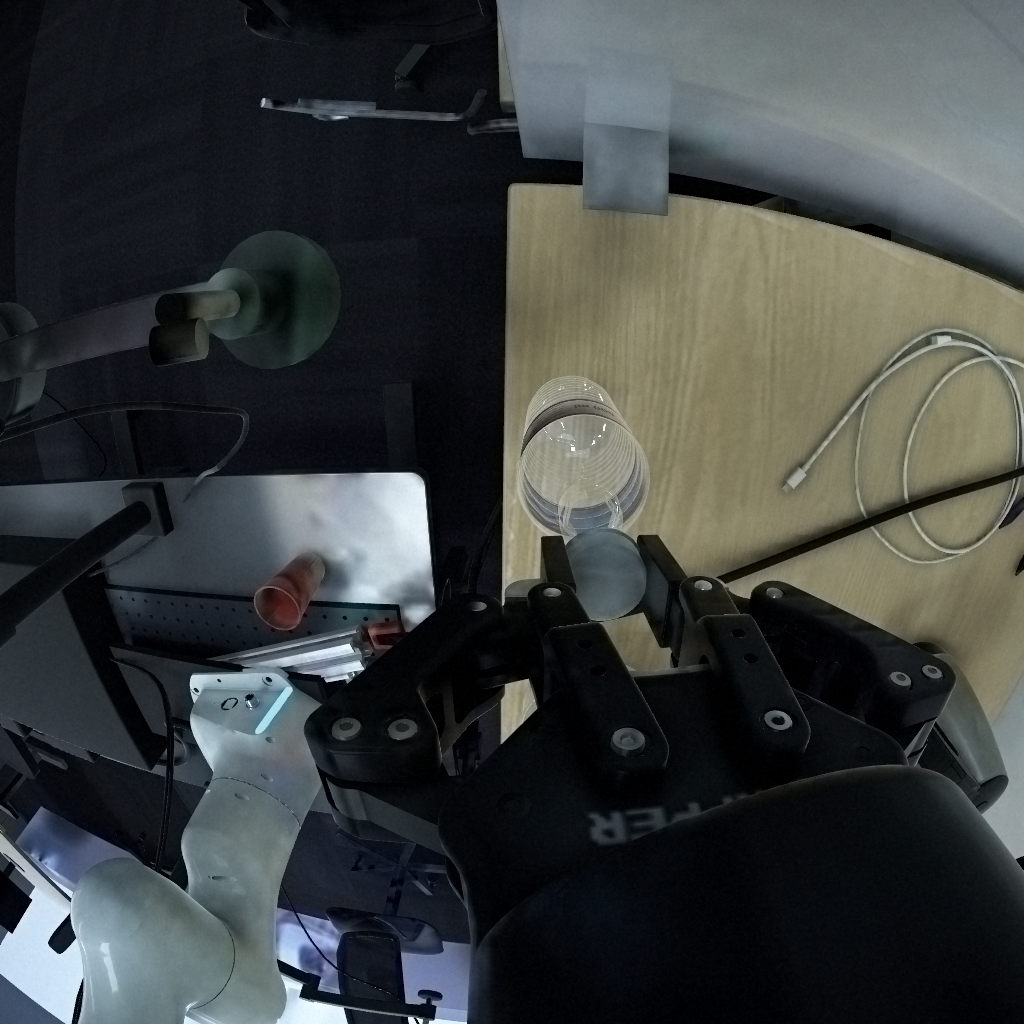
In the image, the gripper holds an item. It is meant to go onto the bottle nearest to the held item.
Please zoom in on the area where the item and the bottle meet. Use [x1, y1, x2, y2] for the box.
[490, 440, 680, 630]
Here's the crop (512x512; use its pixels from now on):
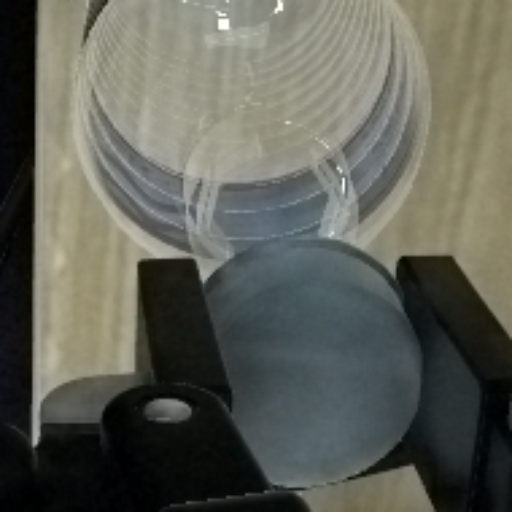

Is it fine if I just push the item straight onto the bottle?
No. Tilt the item's rear end 4.8 degrees left and 2.7 degrees to the far side, pivoting on its leading end. Then slide it straight on.

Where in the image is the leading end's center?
x=296, y=345

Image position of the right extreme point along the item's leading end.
x=410, y=319

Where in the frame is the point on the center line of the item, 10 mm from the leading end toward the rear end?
x=310, y=382

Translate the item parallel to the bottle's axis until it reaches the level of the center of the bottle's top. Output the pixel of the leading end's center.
x=274, y=223
